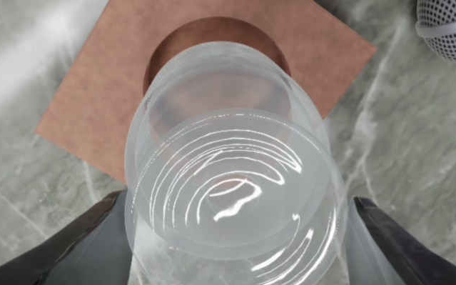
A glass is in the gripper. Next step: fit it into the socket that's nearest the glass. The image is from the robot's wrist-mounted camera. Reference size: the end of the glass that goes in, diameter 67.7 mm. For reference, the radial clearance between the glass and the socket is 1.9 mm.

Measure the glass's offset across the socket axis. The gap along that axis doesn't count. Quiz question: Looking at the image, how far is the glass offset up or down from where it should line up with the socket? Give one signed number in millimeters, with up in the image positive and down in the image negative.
-5.4 mm

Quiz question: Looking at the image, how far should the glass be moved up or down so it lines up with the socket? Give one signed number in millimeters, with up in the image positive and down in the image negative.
+5.4 mm

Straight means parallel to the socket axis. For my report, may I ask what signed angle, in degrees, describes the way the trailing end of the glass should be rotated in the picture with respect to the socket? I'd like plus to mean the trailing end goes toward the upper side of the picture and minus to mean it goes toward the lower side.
-4°

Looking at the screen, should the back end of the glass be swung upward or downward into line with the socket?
downward

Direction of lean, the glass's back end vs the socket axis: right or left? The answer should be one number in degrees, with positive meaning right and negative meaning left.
0

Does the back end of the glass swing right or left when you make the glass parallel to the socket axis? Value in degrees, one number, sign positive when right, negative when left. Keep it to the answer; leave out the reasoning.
0

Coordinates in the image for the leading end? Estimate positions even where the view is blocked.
[220, 119]

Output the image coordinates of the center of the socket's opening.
[218, 93]

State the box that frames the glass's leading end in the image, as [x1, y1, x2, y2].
[143, 40, 296, 191]

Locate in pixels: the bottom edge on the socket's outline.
[218, 163]

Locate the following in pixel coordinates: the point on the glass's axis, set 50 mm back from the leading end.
[226, 150]

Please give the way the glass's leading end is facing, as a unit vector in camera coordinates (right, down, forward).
[-0.05, -0.30, 0.95]

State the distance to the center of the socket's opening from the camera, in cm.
26.7 cm

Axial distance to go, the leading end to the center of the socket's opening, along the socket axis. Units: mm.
Unclear when looking along the axis: probably 15 to 43 mm. A look from the side would settle it.

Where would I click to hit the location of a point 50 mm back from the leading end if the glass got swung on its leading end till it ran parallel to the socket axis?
[225, 159]

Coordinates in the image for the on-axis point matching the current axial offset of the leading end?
[219, 107]

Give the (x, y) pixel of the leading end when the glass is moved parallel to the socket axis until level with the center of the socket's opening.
[219, 104]
